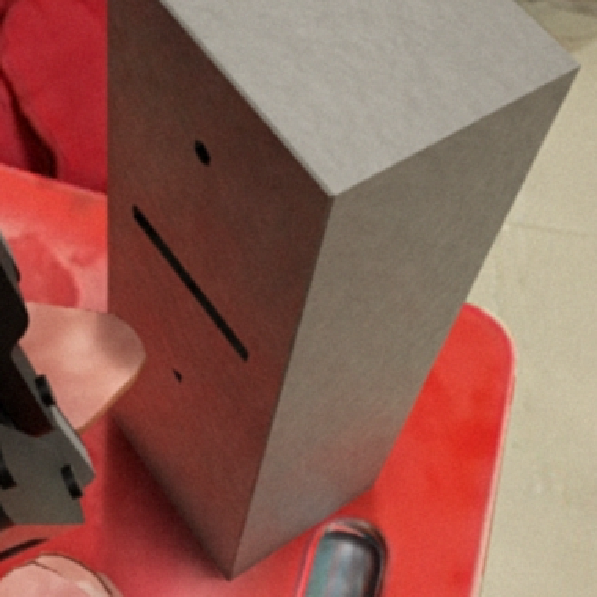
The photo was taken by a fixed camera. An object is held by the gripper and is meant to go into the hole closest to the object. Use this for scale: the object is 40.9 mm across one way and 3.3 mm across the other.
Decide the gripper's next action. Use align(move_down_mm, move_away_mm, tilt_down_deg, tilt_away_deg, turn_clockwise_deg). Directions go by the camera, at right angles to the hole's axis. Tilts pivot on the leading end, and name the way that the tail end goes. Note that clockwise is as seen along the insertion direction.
align(-5.1, -0.3, 10, 1, 19)
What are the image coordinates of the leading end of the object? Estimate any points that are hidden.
(137, 336)
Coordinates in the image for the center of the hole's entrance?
(188, 280)
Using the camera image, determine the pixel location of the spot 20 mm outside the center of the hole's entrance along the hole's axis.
(105, 325)
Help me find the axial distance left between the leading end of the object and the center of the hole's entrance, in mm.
15.1
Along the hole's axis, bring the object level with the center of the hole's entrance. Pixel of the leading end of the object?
(199, 302)
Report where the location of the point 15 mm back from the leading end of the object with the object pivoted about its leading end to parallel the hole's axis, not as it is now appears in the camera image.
(73, 371)
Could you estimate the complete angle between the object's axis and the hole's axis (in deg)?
10
